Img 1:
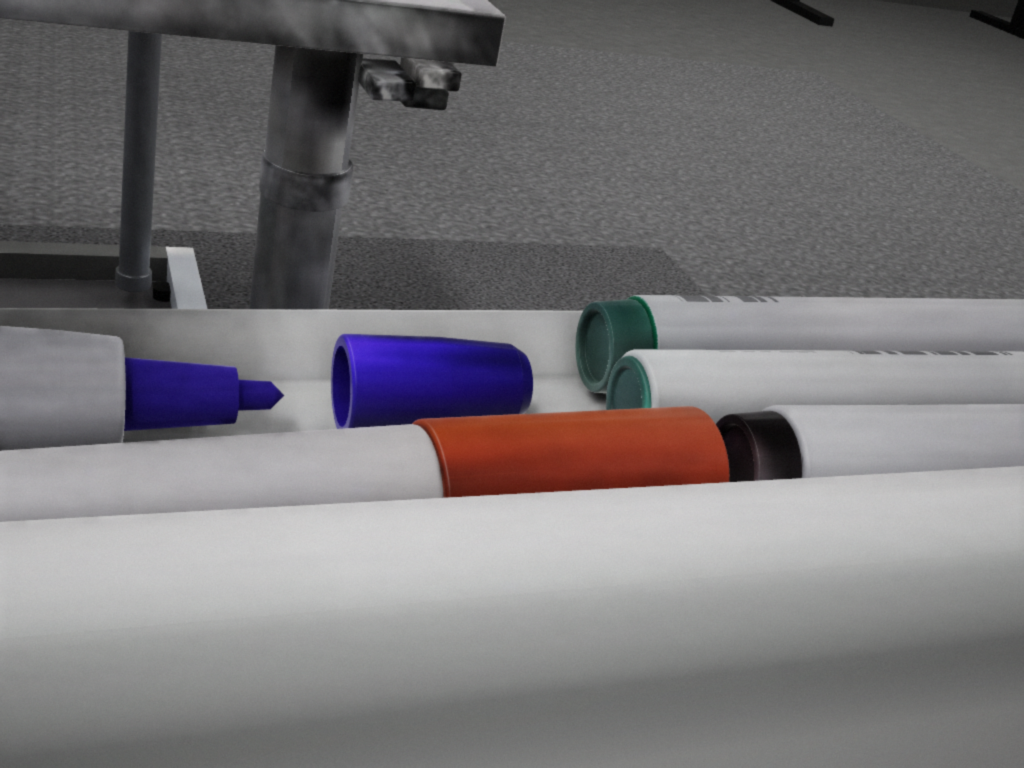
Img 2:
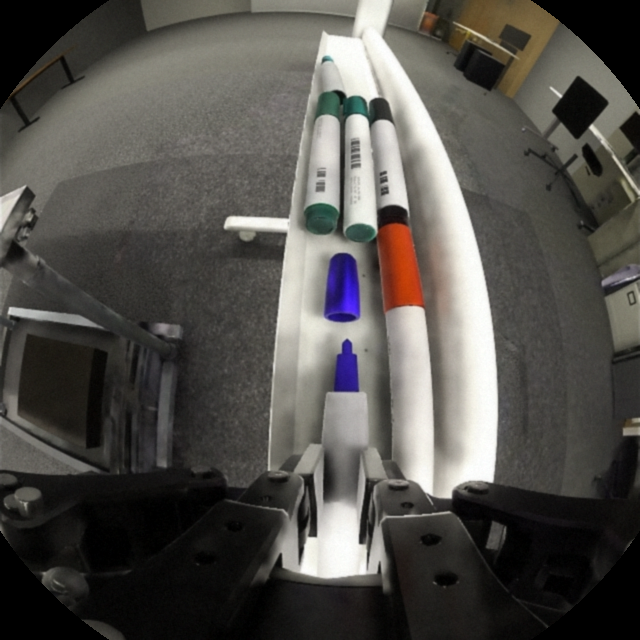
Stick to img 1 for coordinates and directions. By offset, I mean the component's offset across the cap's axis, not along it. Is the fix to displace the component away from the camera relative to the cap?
Yes

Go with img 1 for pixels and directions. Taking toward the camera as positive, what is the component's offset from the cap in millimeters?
2.0 mm

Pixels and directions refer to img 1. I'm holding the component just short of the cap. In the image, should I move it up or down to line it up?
up

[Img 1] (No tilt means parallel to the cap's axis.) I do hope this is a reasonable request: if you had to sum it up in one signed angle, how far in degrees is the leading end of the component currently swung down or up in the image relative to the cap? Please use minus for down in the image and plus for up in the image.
-2°

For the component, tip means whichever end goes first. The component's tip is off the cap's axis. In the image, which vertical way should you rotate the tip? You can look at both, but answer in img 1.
Up
